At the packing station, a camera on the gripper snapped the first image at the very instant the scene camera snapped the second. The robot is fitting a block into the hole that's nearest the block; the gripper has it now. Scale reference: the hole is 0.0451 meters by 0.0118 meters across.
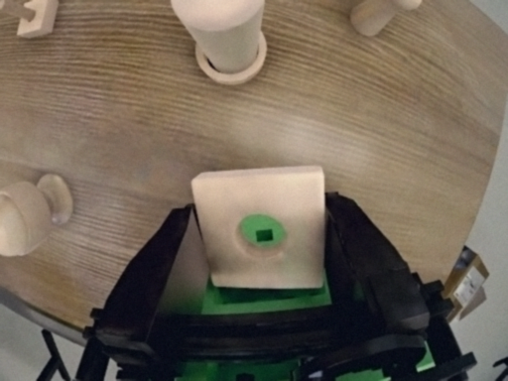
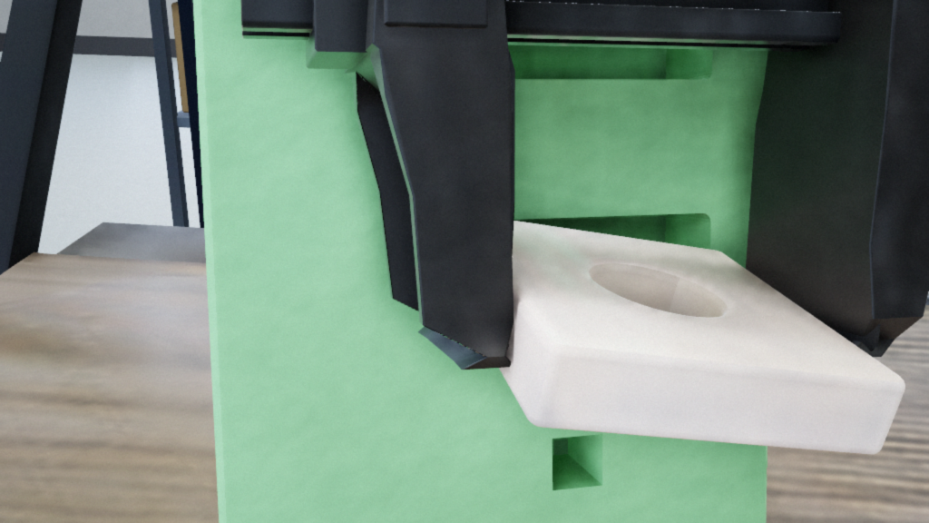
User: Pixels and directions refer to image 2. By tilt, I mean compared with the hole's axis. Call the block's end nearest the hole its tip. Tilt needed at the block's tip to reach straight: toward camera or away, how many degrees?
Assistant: Away, 4°
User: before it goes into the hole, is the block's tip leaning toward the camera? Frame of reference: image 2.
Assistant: yes
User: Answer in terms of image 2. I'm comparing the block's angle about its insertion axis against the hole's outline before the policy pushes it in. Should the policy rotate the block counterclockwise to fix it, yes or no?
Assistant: Yes.
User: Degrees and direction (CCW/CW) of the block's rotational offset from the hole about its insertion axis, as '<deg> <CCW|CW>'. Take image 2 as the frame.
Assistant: 10 CW
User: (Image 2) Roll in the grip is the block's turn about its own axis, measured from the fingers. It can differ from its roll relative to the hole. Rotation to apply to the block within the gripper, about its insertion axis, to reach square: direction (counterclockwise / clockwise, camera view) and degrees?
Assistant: counterclockwise, 10°
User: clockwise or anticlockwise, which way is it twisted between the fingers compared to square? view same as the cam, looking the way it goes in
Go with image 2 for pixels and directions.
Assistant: clockwise
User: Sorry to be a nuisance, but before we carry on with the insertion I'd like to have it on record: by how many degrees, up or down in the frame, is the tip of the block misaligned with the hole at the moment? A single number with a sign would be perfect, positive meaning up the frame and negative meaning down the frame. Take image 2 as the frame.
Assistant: +14°
